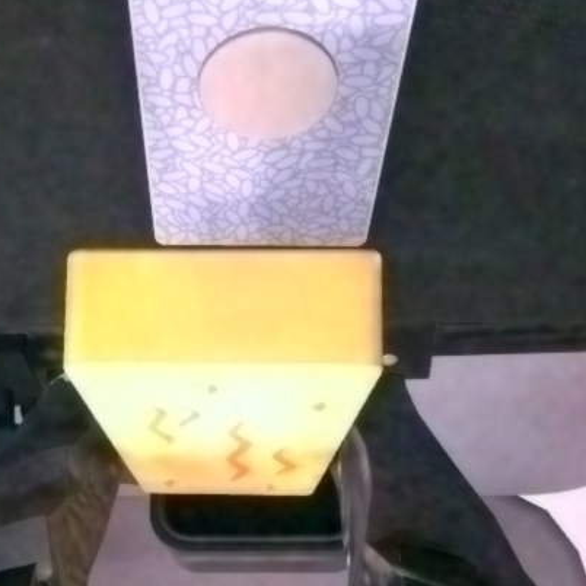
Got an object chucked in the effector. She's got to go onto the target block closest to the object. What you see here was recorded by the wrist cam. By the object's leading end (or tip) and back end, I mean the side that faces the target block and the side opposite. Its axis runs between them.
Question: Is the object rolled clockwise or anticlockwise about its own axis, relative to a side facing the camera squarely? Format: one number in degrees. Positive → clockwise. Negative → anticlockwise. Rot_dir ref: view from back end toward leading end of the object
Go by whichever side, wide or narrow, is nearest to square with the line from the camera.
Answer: -1
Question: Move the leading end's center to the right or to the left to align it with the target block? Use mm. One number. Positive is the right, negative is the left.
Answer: 4.9
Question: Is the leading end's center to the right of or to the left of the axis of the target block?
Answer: Left
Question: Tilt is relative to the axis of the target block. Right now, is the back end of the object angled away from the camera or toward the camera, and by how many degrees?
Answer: Away from the camera, 18 degrees
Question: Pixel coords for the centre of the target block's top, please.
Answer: (268, 89)
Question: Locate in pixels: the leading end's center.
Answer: (225, 361)
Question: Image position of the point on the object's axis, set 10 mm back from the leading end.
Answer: (224, 447)
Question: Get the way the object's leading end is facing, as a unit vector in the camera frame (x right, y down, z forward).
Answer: [0.02, -0.98, 0.19]
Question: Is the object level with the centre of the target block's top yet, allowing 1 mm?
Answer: No
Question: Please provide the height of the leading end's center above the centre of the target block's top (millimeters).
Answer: 43.5
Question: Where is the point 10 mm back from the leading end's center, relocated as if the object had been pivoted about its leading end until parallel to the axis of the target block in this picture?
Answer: (224, 438)
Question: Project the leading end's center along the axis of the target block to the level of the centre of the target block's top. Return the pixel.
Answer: (231, 90)
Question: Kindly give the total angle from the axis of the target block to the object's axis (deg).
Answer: 18
